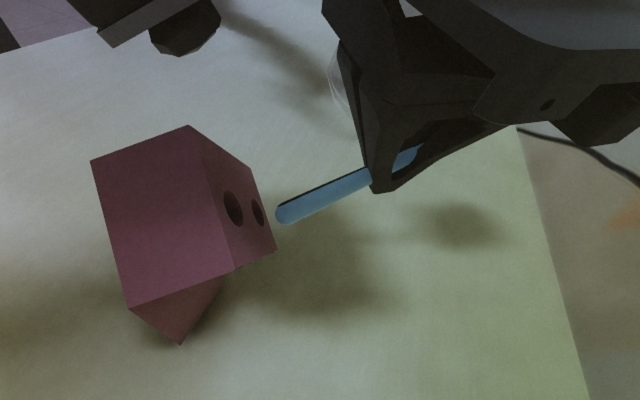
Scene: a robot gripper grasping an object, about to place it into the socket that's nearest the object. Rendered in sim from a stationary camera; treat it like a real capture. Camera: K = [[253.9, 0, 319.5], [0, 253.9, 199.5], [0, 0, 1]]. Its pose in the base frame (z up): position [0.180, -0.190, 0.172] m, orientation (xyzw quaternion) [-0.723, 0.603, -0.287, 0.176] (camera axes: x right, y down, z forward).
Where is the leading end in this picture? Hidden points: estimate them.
[276, 218]

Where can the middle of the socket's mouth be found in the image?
[257, 212]

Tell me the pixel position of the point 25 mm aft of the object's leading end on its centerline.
[316, 200]

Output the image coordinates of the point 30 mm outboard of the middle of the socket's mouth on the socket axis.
[309, 194]

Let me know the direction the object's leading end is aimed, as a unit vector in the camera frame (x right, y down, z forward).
[-0.90, 0.41, 0.14]

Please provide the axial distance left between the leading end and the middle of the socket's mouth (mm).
8 mm

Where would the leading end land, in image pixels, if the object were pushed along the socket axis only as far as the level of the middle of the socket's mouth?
[264, 222]

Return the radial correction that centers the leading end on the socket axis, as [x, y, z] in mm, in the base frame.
[1.2, 3.9, 7.2]

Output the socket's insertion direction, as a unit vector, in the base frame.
[-0.36, 0.84, -0.40]

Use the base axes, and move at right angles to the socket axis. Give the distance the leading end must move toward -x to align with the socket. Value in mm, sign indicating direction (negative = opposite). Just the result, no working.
-1

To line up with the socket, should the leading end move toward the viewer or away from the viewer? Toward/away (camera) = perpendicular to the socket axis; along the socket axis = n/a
toward

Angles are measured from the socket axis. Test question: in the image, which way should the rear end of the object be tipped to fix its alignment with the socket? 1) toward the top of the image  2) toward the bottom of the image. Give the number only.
2

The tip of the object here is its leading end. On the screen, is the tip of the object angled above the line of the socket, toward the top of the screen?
No

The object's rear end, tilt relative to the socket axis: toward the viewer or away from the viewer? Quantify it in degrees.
toward, 8 degrees
